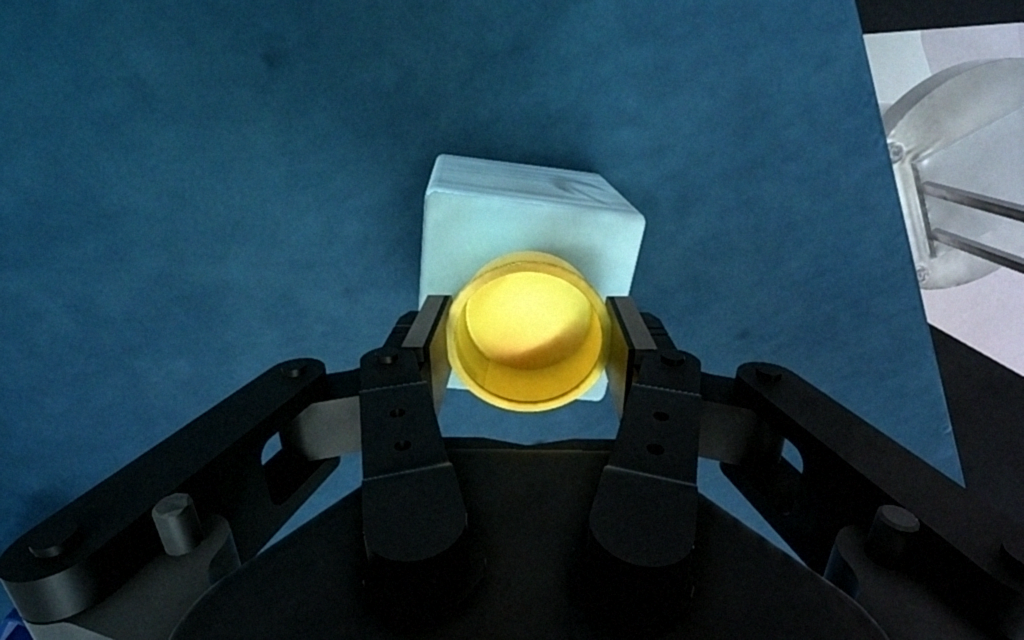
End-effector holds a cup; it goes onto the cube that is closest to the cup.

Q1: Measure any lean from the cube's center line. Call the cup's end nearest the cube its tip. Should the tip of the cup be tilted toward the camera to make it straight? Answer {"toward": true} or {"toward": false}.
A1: {"toward": true}
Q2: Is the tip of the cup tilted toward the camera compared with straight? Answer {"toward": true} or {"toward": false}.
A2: {"toward": false}
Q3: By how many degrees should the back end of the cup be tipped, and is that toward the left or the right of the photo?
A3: 5.3°, toward the right.
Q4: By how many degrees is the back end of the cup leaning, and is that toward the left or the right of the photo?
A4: 5.3°, toward the left.
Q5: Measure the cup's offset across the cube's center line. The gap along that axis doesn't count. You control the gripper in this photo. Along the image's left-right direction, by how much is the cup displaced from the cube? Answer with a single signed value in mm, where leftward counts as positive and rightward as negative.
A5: -1 mm
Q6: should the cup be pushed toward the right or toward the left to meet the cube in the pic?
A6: toward the left
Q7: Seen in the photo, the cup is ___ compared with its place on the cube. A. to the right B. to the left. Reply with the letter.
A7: A
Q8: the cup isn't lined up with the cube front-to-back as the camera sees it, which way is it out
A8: forward, toward the camera
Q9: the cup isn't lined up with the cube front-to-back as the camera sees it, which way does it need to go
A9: back, away from the camera
